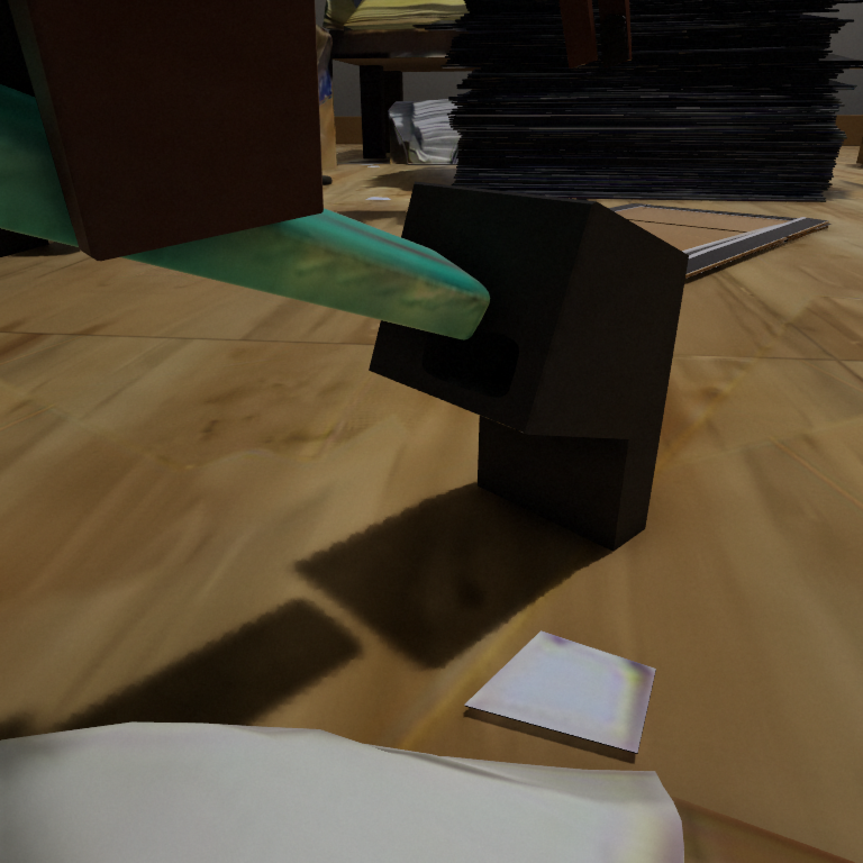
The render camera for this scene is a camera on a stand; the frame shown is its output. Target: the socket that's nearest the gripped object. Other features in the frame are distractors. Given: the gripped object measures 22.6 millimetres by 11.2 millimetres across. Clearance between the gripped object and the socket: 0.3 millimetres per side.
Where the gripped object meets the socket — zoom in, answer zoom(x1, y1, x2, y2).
zoom(160, 50, 650, 540)
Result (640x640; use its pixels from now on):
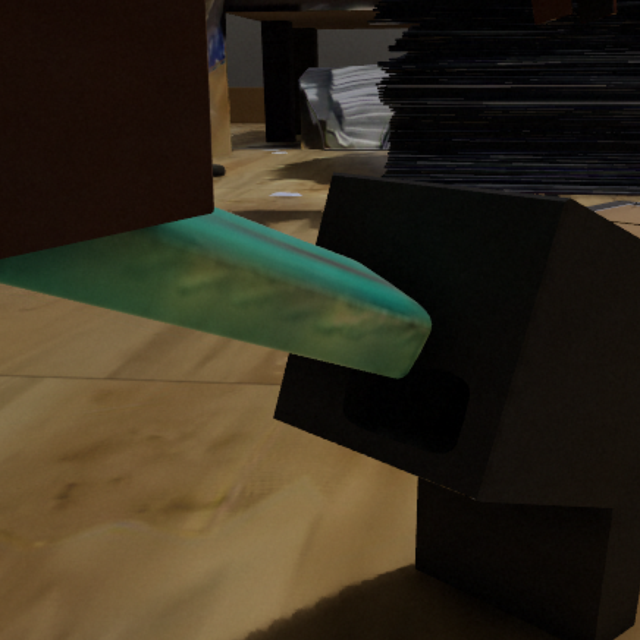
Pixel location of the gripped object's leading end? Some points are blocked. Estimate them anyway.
[377, 318]
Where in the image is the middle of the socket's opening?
[402, 400]
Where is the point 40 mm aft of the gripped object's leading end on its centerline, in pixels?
[149, 246]
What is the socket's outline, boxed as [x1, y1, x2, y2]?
[343, 352, 469, 453]
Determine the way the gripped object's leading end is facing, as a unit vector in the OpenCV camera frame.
[0.66, 0.05, 0.75]
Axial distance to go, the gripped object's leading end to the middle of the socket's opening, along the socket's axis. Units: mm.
3 mm
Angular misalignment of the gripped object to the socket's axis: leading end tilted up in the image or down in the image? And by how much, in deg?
Down, 1°
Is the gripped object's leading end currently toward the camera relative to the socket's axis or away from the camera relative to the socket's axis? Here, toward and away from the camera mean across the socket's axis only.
Away
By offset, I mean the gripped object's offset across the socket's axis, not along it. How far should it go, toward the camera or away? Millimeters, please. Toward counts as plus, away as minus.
+6 mm
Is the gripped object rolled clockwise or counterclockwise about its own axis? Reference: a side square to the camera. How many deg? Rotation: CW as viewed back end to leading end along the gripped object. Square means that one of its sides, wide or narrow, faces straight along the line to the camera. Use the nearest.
Clockwise, 15°
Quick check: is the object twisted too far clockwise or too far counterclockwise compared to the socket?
clockwise
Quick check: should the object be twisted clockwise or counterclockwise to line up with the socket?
counterclockwise
